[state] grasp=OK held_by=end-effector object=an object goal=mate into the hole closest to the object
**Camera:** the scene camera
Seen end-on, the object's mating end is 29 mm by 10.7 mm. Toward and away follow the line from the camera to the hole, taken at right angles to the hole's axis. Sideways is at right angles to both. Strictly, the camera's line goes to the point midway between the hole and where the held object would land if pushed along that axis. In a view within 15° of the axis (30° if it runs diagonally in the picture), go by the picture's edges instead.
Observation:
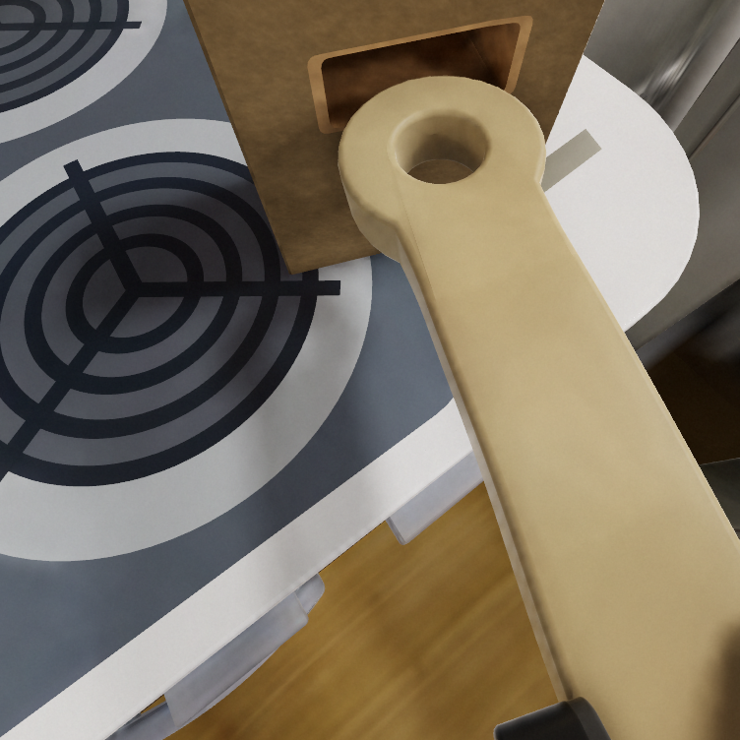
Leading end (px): (409, 104)
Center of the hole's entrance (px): (421, 77)
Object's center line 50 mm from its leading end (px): (536, 393)
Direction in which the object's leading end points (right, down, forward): [-0.27, -0.85, 0.44]
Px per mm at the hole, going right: 6.5
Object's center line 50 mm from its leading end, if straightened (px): (536, 395)
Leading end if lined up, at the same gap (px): (425, 86)
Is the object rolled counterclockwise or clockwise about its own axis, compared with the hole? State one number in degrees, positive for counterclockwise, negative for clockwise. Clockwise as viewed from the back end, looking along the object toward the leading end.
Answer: 5.7
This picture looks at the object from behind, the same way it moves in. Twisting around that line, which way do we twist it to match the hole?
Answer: Clockwise.
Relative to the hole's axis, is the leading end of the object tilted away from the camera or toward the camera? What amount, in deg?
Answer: Away, 1.4°
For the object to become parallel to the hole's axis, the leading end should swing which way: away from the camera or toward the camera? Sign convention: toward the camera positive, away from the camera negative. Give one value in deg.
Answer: 1.4
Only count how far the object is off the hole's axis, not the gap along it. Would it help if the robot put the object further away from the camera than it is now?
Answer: No
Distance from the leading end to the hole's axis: 4 mm
